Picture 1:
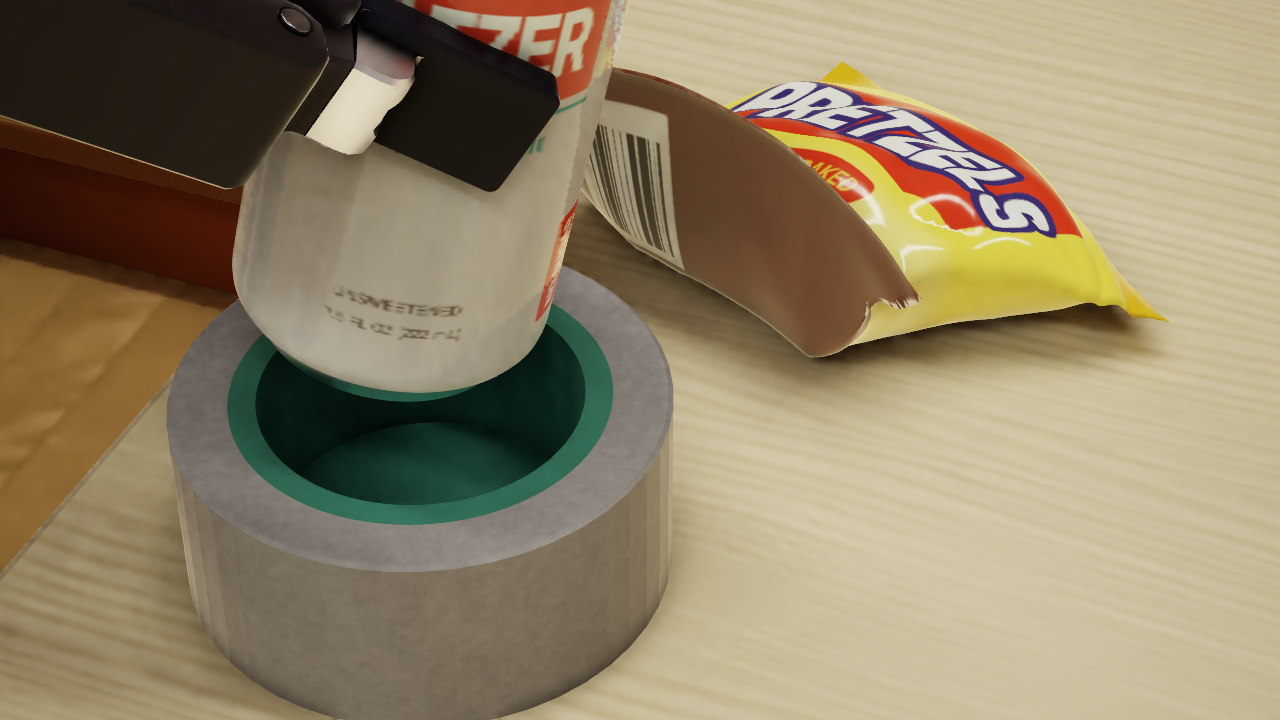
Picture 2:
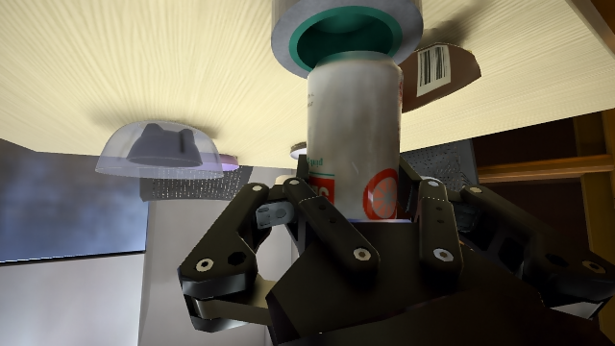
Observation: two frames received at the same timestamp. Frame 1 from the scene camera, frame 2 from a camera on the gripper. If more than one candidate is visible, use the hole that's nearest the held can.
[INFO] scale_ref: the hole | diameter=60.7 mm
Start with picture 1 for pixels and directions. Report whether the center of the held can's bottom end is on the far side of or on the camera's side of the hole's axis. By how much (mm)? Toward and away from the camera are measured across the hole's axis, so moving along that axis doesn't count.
5 mm to the far side
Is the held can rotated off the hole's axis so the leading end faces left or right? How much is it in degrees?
13 deg left
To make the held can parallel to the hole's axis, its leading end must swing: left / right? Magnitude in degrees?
13 deg right
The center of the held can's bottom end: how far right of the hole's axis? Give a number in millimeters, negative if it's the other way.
-6
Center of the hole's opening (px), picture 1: [420, 393]
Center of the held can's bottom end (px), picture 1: [383, 320]
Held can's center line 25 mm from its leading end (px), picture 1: [406, 211]
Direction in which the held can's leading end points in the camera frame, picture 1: [-0.22, 0.76, 0.62]
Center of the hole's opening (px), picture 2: [343, 49]
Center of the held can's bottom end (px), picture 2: [353, 64]
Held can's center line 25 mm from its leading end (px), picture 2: [352, 106]
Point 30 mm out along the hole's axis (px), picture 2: [344, 93]
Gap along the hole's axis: 14 mm
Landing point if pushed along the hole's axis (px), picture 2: [353, 43]
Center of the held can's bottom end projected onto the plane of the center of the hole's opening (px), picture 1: [388, 377]
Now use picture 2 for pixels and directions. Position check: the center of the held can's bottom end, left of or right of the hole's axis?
Right
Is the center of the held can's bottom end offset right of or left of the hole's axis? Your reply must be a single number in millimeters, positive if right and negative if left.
6
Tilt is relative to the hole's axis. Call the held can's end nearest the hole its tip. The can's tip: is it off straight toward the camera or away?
Toward, by 12°.
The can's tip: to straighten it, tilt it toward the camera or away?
Away, by 12°.
